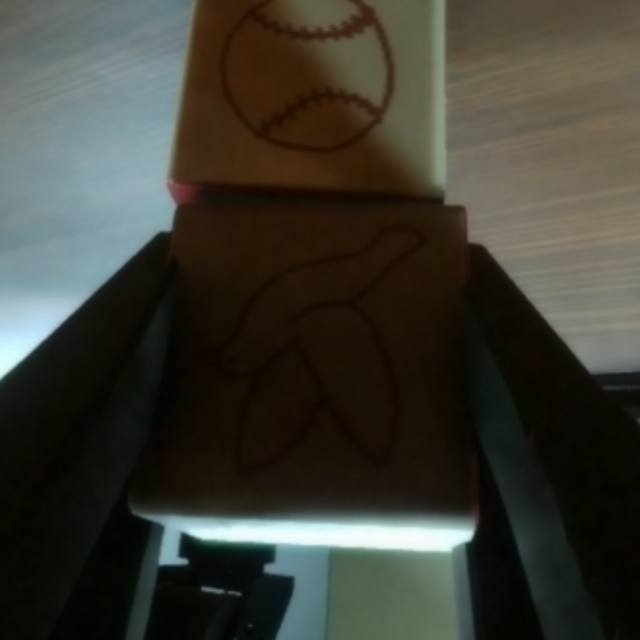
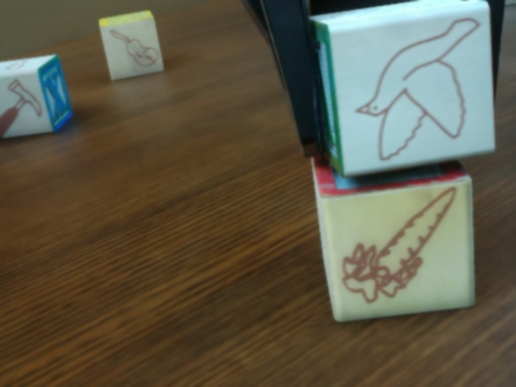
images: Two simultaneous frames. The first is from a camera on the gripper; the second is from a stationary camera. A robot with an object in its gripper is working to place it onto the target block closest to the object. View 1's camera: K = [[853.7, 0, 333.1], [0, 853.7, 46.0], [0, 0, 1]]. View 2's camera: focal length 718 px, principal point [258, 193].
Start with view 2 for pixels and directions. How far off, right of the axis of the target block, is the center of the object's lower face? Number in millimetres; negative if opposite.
+3
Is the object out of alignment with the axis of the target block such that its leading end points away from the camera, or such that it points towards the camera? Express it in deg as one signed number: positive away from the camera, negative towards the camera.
-6.0
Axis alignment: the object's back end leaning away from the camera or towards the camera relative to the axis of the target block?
Away
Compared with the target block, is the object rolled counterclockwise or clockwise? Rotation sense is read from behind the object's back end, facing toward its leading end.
Counterclockwise
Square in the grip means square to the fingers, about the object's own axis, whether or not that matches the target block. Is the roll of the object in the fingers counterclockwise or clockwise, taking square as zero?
Counterclockwise
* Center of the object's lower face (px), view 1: [332, 249]
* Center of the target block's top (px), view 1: [306, 229]
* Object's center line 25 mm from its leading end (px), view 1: [319, 484]
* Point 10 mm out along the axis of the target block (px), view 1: [300, 315]
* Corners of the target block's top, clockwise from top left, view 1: [159, 182], [448, 199], [420, 266], [197, 253]
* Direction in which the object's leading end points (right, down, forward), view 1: [0.05, -0.83, 0.55]
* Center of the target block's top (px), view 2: [384, 162]
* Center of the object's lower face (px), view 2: [398, 151]
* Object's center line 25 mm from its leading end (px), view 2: [389, 32]
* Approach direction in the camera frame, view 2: [0.14, 0.91, 0.39]
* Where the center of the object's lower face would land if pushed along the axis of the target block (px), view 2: [399, 160]
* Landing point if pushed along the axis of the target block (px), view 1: [333, 231]
